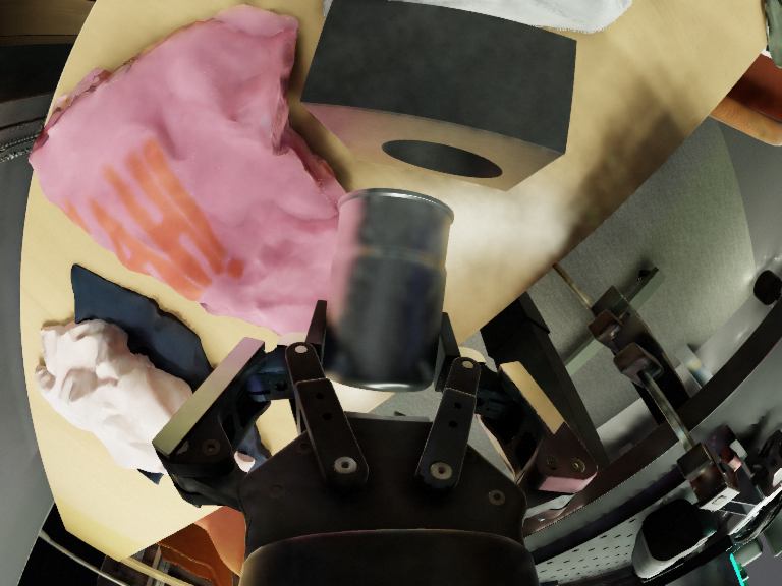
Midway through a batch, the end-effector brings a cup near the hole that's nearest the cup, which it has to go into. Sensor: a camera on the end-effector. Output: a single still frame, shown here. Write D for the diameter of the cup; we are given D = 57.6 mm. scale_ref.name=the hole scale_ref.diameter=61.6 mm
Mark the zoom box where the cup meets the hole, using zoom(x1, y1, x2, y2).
zoom(300, 30, 660, 390)
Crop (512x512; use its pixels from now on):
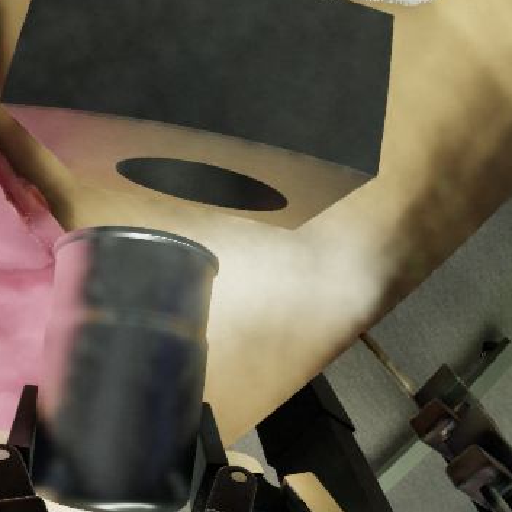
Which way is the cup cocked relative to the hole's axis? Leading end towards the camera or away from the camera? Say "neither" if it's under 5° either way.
away
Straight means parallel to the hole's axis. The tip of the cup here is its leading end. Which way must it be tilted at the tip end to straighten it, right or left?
right
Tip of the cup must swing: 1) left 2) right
2
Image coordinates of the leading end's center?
(136,259)
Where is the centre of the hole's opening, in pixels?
(201,186)
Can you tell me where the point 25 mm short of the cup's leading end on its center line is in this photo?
(127,328)
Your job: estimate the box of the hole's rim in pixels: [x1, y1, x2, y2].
[115, 157, 287, 211]
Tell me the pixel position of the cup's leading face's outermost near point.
(135,226)
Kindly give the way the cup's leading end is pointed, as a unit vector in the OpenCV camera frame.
[0.11, -0.99, 0.11]
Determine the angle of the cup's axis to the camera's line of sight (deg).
70
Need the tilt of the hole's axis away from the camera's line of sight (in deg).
77
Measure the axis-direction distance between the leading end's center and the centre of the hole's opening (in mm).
30.7
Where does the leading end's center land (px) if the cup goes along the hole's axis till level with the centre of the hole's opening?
(154,175)
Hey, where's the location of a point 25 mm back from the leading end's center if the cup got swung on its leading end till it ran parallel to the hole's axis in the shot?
(121,328)
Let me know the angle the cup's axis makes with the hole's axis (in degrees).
17
